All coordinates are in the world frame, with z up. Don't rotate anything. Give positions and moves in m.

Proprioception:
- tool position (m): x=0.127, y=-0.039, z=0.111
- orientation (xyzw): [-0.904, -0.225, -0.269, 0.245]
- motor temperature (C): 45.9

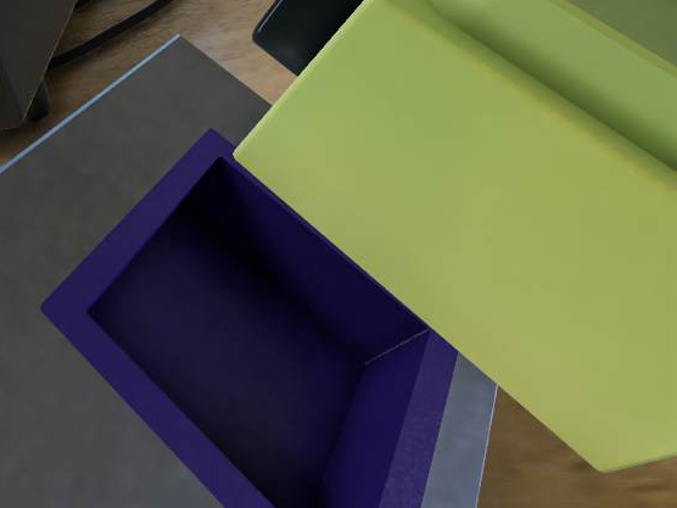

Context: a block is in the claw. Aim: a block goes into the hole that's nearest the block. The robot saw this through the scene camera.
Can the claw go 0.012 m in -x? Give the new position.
x=0.115, y=-0.039, z=0.111
